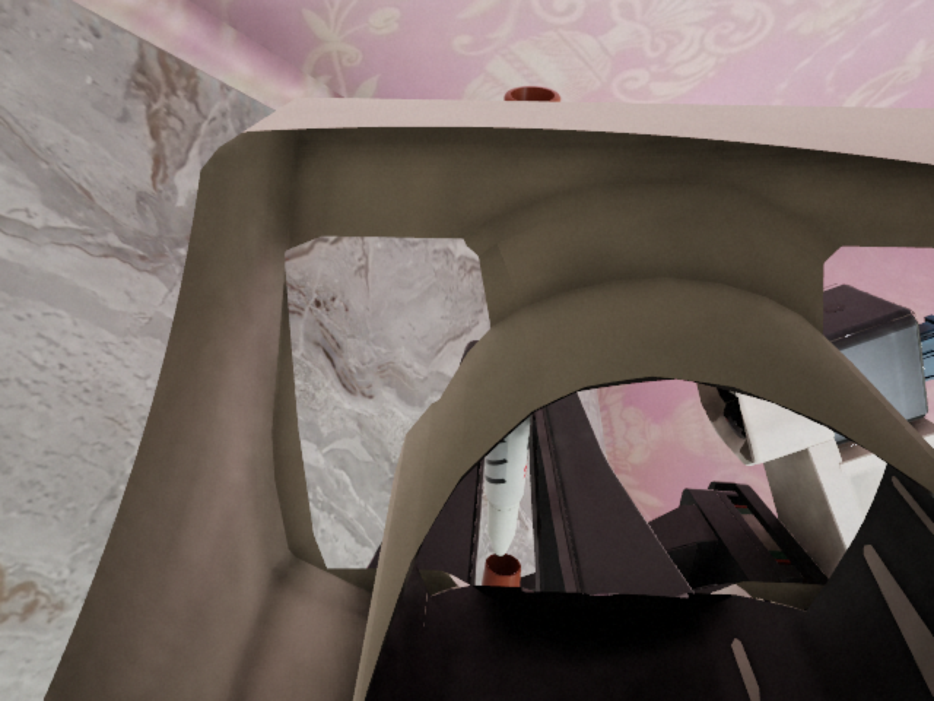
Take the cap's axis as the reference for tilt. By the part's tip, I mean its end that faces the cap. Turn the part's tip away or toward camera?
toward

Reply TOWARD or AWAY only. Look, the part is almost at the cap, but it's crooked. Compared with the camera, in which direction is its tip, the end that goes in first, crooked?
AWAY

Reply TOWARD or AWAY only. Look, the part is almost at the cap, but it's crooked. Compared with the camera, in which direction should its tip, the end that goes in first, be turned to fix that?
TOWARD

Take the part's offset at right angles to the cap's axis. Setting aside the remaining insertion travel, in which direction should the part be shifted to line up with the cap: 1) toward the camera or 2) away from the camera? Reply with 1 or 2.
2

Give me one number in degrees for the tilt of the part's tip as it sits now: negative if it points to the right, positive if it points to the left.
-2°

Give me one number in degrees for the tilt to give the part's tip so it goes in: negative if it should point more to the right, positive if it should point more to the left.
+2°

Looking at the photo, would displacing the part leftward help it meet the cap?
No

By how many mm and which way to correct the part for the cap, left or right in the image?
1.4 mm right

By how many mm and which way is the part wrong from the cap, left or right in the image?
1.4 mm left
